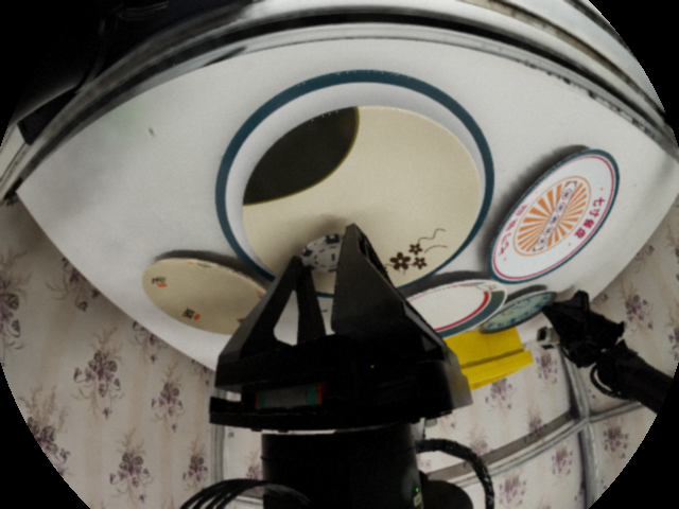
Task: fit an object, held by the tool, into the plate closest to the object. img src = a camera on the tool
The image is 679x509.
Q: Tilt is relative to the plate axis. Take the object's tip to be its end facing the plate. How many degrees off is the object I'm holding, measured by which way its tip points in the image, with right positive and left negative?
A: -6°
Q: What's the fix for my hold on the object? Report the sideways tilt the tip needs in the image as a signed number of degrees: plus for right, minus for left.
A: 6°
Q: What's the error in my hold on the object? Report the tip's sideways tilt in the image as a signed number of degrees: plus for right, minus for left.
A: -6°
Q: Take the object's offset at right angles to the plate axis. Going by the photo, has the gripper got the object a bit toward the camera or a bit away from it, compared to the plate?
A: A bit away from the camera, 7 mm.
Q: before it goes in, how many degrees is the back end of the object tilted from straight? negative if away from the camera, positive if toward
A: -9°
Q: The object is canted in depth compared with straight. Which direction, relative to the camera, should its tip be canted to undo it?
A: Away from the camera
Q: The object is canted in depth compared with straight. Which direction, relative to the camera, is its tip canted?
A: Toward the camera
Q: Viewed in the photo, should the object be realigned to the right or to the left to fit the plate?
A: Right
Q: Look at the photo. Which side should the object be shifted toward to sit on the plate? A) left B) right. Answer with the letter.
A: B
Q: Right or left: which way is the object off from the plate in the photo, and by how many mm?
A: Left, 24 mm
